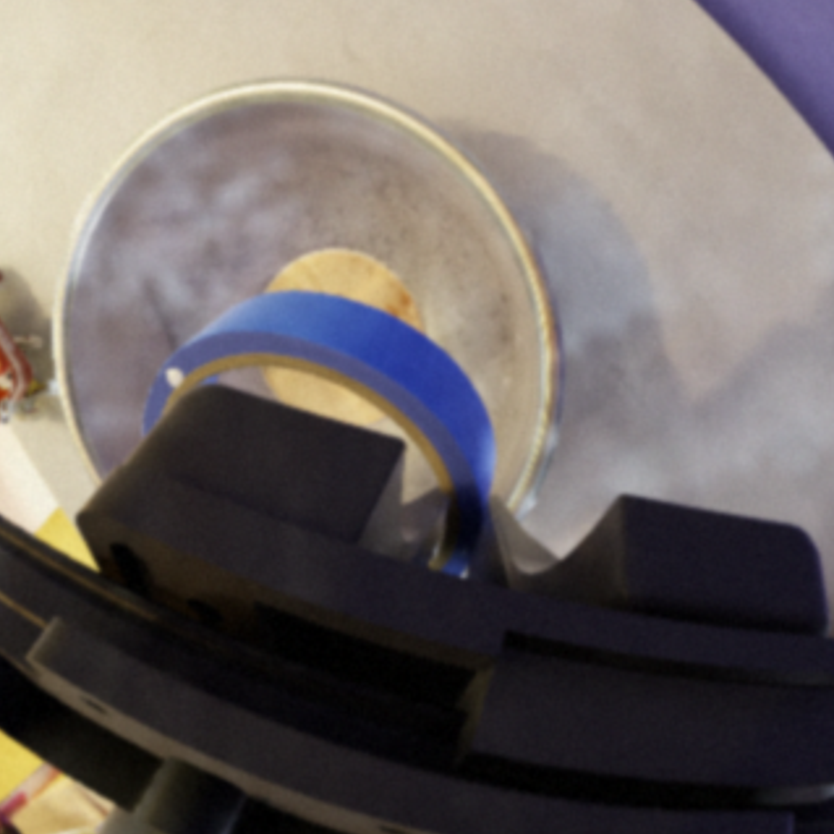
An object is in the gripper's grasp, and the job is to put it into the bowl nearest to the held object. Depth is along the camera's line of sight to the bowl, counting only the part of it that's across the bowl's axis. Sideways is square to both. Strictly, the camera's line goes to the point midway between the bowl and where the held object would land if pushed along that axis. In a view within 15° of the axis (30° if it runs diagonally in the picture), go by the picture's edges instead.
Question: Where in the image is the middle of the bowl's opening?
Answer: (260,373)
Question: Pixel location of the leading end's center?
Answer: (327,445)
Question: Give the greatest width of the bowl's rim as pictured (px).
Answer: 529 px
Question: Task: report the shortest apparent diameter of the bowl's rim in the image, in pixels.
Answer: 471 px
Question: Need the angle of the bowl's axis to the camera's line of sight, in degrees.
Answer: 29.9°
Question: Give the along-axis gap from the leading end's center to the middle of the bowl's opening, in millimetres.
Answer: 23.6 mm
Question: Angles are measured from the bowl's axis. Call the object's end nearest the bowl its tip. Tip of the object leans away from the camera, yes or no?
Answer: No
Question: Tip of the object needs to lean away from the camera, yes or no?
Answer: Yes
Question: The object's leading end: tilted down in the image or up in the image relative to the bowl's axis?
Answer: up
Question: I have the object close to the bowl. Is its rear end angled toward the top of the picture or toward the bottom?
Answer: Bottom
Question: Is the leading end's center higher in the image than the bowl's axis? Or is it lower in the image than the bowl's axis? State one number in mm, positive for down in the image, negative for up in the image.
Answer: 29.7
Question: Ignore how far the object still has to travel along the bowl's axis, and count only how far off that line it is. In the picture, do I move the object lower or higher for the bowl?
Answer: Move it higher in the picture.
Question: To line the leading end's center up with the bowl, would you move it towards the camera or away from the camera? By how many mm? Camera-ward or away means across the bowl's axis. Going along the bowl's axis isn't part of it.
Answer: away, 20.4 mm
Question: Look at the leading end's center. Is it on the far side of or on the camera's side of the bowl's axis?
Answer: camera's side
